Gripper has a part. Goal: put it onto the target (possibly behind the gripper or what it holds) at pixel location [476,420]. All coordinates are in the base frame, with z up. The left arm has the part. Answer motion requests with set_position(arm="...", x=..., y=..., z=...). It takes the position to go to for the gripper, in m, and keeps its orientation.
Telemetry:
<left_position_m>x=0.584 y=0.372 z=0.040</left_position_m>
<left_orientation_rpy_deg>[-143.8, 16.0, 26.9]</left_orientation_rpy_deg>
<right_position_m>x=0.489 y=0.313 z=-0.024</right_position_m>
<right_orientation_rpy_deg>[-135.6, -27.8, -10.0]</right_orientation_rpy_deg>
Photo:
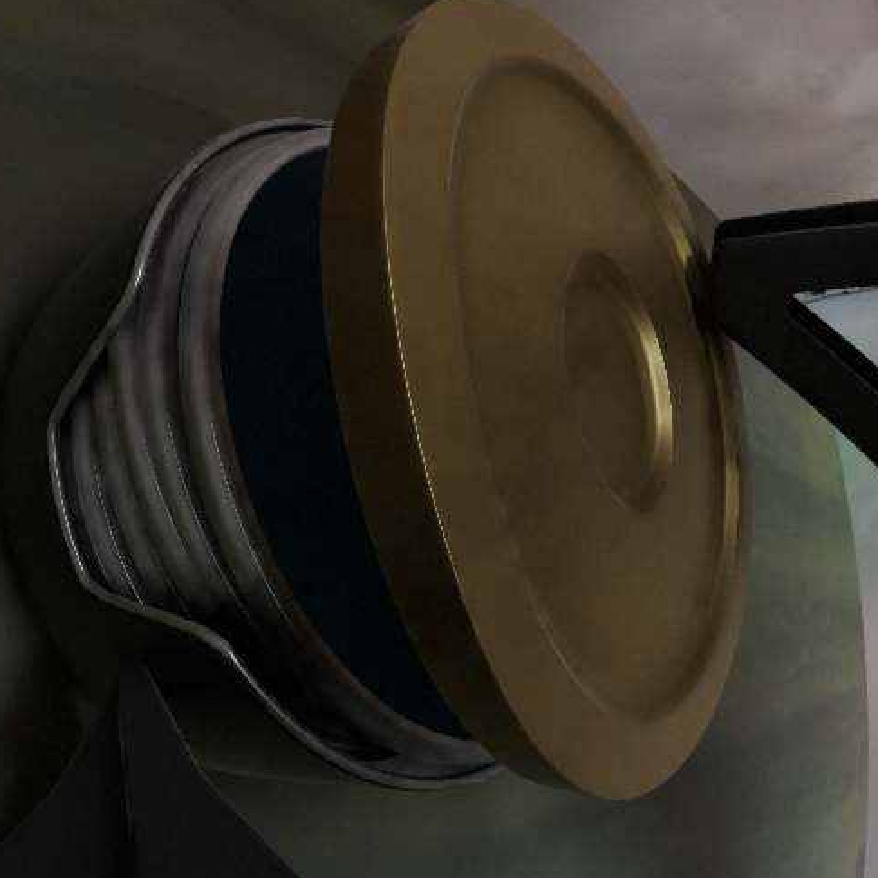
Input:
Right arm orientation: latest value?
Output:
[-135.6, -27.8, -10.0]
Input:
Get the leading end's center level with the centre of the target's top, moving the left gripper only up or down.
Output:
set_position(arm="left", x=0.584, y=0.372, z=0.018)
